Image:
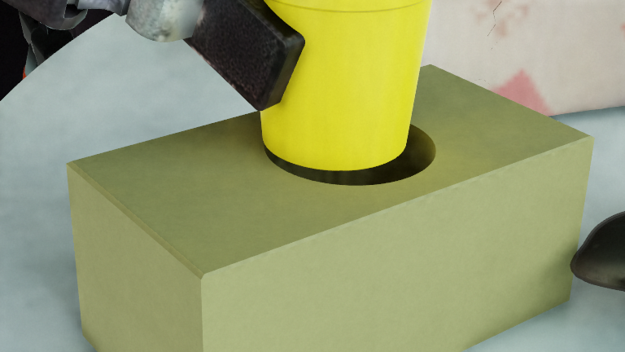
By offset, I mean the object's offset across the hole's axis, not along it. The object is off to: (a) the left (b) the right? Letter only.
a

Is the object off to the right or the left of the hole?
It's off to the left.

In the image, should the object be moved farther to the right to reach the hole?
Yes

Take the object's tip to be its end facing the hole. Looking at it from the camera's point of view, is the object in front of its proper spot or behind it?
behind

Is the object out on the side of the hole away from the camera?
Yes
